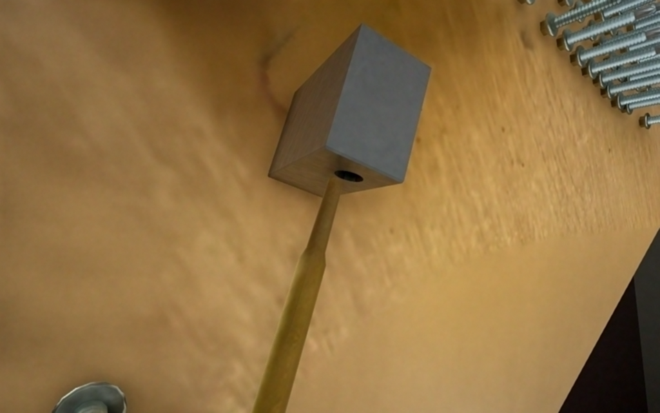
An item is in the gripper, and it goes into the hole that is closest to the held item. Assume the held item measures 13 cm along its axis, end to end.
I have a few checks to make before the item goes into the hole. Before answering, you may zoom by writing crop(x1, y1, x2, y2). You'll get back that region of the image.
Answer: crop(220, 120, 410, 310)
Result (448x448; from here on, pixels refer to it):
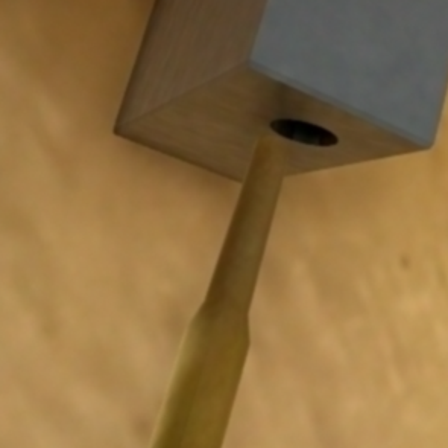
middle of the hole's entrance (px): (303, 133)
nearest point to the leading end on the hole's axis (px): (299, 150)
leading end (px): (274, 143)
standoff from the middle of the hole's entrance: 2 mm
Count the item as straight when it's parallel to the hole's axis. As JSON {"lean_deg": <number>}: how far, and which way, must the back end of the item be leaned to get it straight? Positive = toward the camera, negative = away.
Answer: {"lean_deg": -5}
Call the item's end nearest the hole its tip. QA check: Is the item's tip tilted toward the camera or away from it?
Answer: The tip is tilted 5° away from the camera.
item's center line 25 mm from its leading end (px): (200, 394)
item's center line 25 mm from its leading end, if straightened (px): (202, 394)
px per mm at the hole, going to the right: 10.1
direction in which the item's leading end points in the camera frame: [0.27, -0.92, 0.27]
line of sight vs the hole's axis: 73°
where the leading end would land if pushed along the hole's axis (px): (278, 126)
